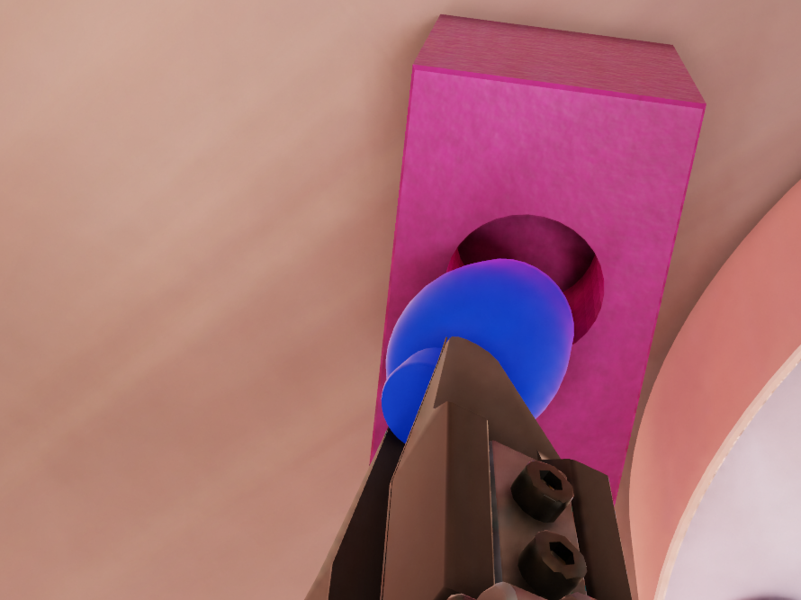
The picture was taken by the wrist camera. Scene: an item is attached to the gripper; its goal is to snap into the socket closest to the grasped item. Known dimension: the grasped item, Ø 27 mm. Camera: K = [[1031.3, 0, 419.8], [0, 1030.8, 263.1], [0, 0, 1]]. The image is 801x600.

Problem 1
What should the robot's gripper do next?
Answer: Tilt the item's tail end 15.4° right and 7.6° to the far side, pivoting on its leading end. Shift the item 2.1 mm right and 4.2 mm to the near side. Then slide it straight in.

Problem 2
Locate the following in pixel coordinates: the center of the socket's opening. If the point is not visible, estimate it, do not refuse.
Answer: (523, 288)

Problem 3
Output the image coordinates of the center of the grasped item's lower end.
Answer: (509, 322)

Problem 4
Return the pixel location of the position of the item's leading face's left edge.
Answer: (446, 312)

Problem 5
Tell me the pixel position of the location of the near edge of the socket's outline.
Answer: (528, 214)

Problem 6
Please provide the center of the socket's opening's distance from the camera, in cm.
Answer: 18.2 cm

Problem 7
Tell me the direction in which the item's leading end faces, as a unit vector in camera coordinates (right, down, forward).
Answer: [0.37, -0.24, 0.90]

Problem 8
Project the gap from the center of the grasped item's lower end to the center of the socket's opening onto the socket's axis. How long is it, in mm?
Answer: 5.0 mm

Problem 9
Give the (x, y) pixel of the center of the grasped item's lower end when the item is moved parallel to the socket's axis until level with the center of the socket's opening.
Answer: (510, 309)
